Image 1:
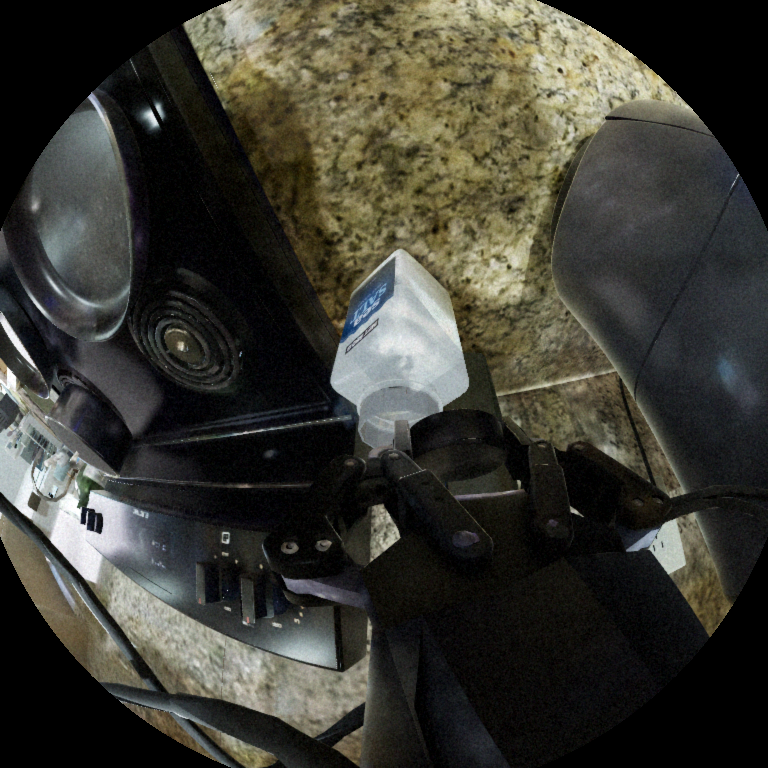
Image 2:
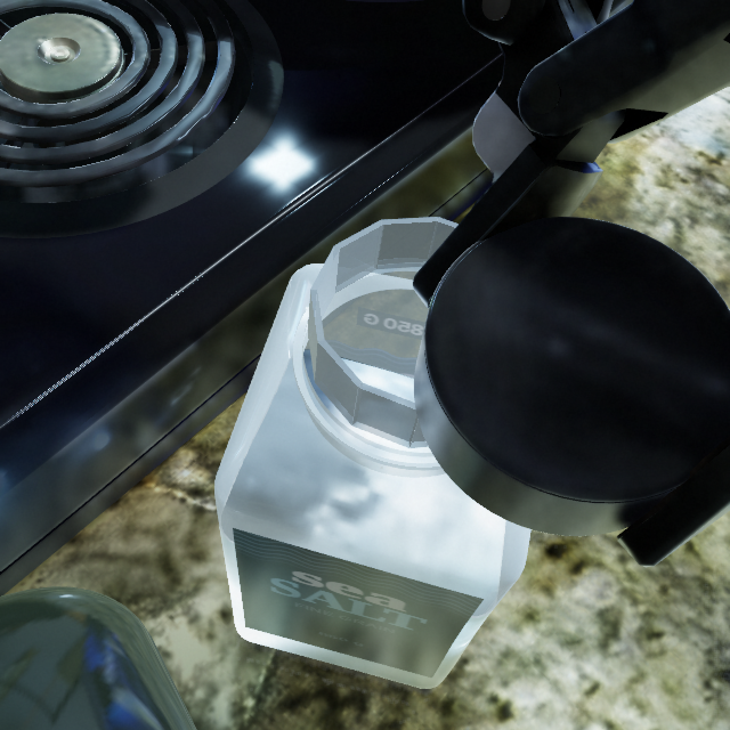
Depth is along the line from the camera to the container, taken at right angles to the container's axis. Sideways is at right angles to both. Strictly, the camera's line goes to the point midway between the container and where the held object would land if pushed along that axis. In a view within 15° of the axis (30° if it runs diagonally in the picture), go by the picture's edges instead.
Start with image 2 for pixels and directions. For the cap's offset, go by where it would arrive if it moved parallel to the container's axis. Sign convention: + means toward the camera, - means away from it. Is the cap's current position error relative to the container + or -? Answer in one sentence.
The error is +.

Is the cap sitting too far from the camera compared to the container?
No

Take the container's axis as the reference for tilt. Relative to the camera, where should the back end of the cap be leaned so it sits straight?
Away from the camera

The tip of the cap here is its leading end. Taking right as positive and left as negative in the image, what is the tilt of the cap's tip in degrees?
2°

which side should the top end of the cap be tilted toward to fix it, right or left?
right

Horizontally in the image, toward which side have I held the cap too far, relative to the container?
The right.

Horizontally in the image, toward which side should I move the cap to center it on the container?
The left.
